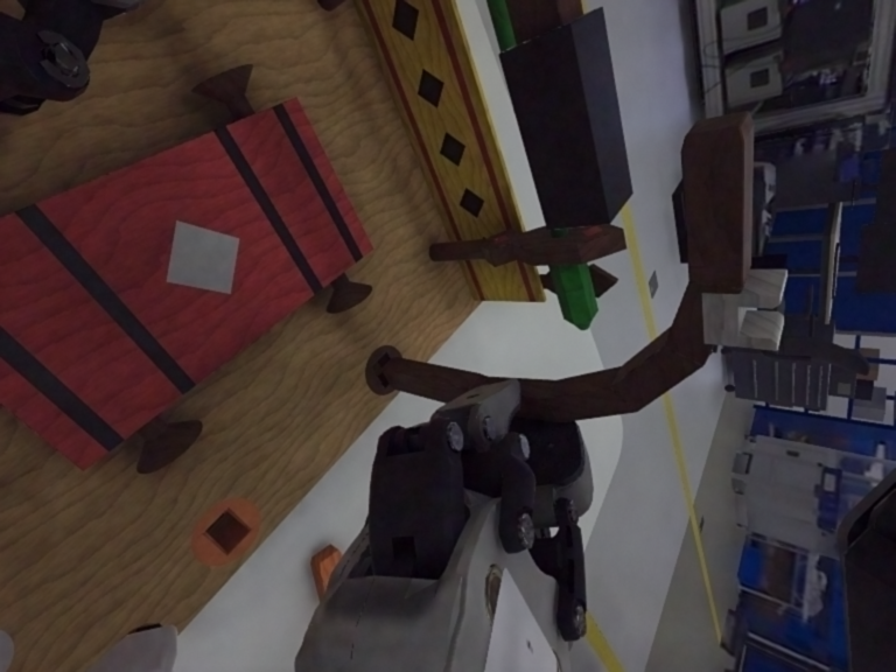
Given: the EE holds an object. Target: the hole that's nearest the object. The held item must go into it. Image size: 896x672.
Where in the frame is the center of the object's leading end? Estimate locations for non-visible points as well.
(390, 372)
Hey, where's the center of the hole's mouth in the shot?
(385, 370)
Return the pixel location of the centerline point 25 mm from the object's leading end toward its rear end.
(422, 379)
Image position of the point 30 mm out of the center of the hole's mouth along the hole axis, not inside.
(423, 377)
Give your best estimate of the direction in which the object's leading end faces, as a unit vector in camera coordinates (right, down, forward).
[-0.75, -0.10, 0.65]
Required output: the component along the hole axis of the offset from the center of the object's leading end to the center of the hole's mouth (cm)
0.2
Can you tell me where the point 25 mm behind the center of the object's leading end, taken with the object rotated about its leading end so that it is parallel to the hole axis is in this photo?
(422, 378)
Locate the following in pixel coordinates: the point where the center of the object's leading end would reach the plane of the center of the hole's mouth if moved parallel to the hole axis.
(388, 371)
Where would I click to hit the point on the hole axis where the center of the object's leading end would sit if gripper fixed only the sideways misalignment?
(388, 370)
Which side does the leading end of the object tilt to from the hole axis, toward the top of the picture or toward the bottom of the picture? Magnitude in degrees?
1° up
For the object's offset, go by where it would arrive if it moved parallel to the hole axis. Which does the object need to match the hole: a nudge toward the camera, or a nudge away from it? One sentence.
It needs a nudge toward the camera.
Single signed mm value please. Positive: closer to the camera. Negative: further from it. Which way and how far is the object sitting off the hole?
-2
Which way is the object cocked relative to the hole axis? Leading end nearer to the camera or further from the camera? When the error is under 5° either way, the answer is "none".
none
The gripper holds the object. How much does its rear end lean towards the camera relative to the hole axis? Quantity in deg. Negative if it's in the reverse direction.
-1
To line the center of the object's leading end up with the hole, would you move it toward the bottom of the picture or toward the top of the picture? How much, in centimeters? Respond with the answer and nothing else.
0.0 cm
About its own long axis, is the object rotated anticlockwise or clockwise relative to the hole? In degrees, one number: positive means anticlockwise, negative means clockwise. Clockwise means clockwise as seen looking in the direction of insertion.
0
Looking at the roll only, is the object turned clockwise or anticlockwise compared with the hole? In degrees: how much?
0°
